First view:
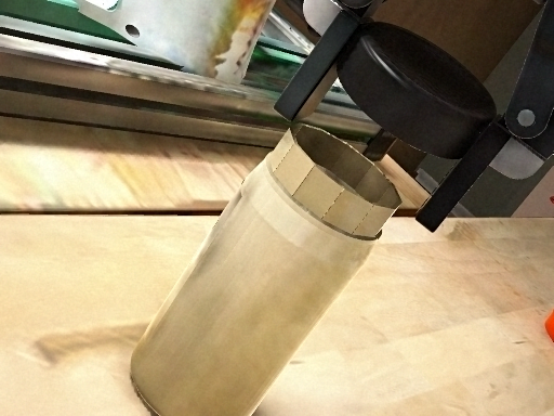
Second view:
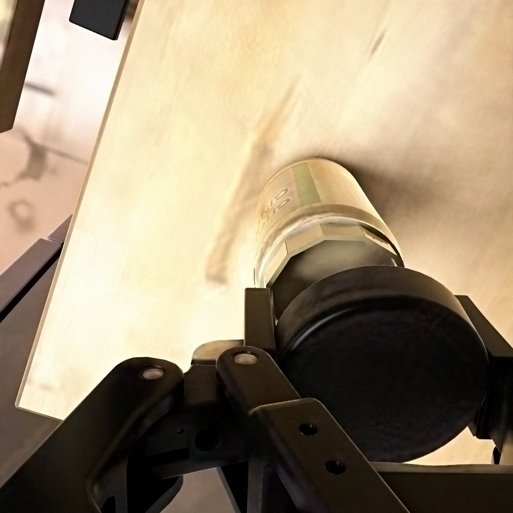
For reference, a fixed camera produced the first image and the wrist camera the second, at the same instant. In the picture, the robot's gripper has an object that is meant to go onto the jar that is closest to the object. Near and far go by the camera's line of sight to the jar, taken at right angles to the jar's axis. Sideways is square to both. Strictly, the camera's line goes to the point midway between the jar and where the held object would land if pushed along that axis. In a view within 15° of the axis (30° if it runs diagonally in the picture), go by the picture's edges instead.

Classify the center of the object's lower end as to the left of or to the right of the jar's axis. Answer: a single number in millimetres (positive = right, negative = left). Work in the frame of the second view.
3
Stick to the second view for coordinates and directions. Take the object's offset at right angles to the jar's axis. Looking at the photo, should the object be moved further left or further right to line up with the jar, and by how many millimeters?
Further left, 3 mm
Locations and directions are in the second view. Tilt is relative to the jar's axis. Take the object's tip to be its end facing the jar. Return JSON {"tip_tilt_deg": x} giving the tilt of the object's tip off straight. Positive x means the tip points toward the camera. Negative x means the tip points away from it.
{"tip_tilt_deg": 7}
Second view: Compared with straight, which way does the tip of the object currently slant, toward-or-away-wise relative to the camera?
Toward the camera
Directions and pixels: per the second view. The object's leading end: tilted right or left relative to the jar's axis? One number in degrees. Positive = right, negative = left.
3
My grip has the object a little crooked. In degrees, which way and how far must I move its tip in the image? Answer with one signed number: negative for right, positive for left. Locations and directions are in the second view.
3°
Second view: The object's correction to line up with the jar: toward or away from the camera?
Toward
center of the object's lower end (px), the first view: [403, 108]
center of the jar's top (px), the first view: [346, 164]
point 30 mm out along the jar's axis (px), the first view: [402, 88]
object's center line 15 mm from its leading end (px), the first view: [431, 69]
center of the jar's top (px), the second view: [338, 305]
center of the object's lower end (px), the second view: [368, 350]
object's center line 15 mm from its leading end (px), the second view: [380, 391]
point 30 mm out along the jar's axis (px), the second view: [356, 358]
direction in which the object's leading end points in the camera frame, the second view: [-0.01, -0.45, 0.89]
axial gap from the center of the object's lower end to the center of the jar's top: 25 mm
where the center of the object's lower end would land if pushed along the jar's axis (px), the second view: [351, 307]
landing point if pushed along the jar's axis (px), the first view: [355, 172]
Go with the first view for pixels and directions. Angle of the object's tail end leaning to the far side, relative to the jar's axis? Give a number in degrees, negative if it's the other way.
-7
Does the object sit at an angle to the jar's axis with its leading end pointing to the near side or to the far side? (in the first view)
far side
